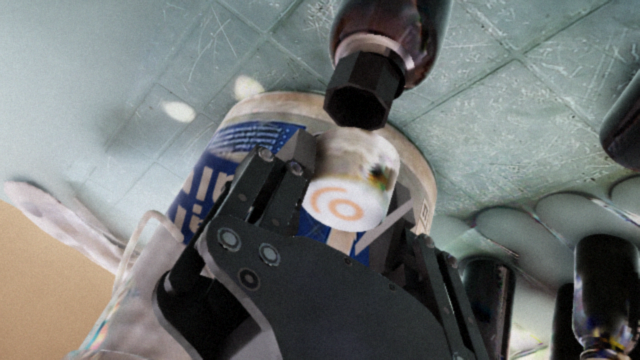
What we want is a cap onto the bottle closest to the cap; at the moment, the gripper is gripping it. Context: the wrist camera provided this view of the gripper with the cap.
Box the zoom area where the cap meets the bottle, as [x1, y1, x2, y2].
[300, 40, 520, 260]
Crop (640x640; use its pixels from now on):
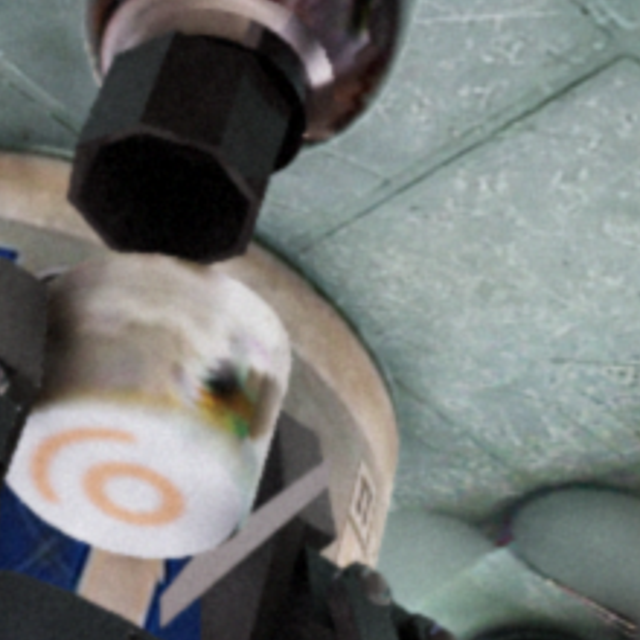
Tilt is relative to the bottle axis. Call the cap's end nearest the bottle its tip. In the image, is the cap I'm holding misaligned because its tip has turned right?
No
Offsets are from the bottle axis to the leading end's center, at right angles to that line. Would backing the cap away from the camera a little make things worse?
No
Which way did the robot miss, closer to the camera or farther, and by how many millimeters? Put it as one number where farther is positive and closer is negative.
-1.8 mm
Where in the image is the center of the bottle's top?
(162, 201)
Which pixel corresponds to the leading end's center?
(161, 343)
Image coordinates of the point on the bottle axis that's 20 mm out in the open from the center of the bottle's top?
(119, 316)
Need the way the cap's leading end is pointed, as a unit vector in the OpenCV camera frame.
[0.26, -0.78, 0.57]
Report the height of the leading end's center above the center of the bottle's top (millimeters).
23.1
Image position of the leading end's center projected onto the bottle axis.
(112, 335)
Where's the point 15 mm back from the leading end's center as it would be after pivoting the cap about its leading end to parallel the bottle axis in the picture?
(127, 442)
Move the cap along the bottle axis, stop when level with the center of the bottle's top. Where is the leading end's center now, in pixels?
(208, 207)
